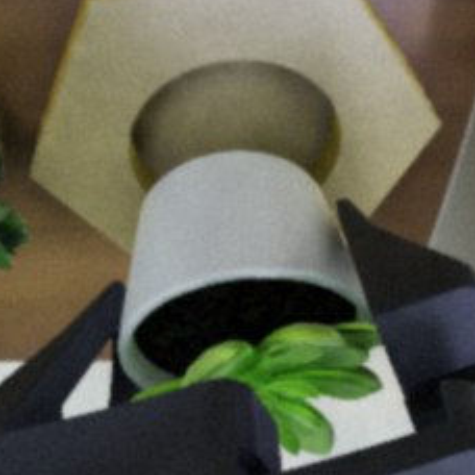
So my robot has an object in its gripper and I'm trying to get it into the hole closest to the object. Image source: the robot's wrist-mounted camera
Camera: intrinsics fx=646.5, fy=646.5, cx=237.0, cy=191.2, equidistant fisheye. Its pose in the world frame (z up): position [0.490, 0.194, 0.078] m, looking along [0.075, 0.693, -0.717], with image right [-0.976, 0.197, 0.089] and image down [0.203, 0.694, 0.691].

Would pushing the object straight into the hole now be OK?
Not yet. Shift the object 4 mm right and 19 mm to the near side. Then guide it straight in.
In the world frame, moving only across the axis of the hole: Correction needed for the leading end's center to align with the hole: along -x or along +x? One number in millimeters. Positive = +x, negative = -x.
-6
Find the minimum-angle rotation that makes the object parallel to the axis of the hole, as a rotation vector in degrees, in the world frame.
[0, 0, 0]
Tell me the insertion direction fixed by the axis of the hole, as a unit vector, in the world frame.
[0.00, 0.00, -1.00]
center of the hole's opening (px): (236, 150)
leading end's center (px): (232, 218)
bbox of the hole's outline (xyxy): [129, 59, 341, 224]
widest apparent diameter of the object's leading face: 183 px
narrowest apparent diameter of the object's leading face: 127 px
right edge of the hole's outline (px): (341, 137)
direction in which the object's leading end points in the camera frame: [-0.09, -0.69, 0.72]
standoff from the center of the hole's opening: 11 mm
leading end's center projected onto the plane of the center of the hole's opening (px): (230, 195)
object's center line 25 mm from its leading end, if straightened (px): (239, 279)
